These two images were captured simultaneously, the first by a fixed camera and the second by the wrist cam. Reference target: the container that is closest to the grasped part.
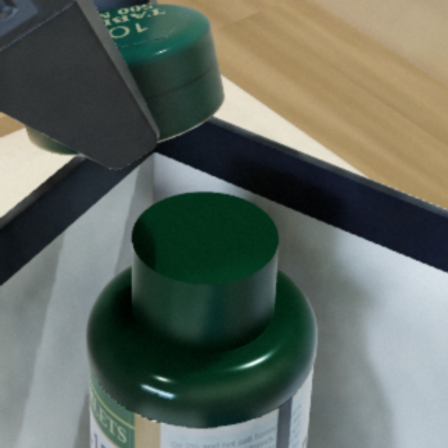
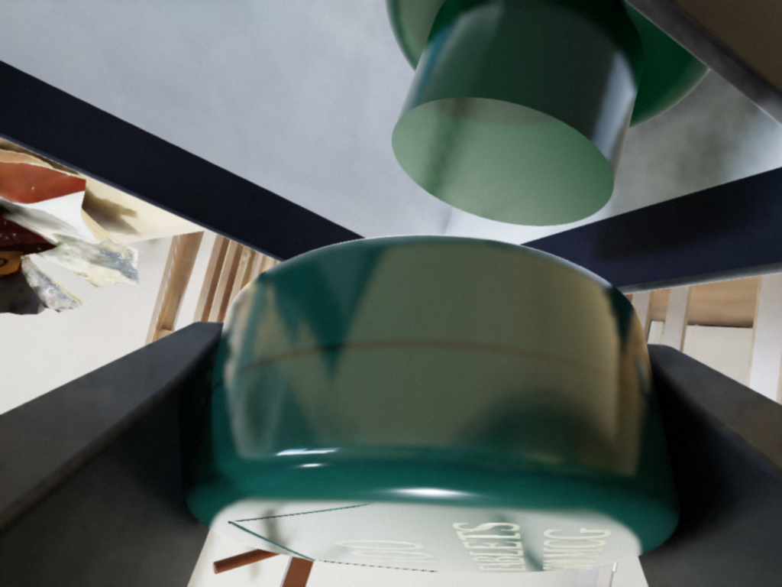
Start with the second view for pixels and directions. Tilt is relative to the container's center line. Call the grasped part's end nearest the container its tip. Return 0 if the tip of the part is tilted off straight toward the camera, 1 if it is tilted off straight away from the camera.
1

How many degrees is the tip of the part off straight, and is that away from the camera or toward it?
14.7°, away from the camera

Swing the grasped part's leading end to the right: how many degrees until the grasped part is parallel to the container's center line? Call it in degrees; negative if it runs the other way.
14.9

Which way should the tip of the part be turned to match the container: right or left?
Right

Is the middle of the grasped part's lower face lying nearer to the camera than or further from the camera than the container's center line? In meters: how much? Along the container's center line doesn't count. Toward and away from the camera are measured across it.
0.0160 m nearer

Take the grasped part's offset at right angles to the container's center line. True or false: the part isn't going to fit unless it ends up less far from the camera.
False
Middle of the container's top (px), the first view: x=205, y=236
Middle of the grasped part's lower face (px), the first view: x=128, y=117
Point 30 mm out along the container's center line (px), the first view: x=209, y=121
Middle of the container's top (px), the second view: x=497, y=171
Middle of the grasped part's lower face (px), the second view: x=428, y=350
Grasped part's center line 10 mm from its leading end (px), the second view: x=426, y=450
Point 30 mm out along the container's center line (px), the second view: x=433, y=376
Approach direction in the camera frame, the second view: [0.31, -0.91, 0.27]
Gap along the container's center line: 0.0305 m
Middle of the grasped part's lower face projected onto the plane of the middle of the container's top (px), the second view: x=508, y=98
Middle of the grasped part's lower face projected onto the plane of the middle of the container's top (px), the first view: x=128, y=235

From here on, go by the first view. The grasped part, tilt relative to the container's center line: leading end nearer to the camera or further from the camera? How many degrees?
16.6° nearer
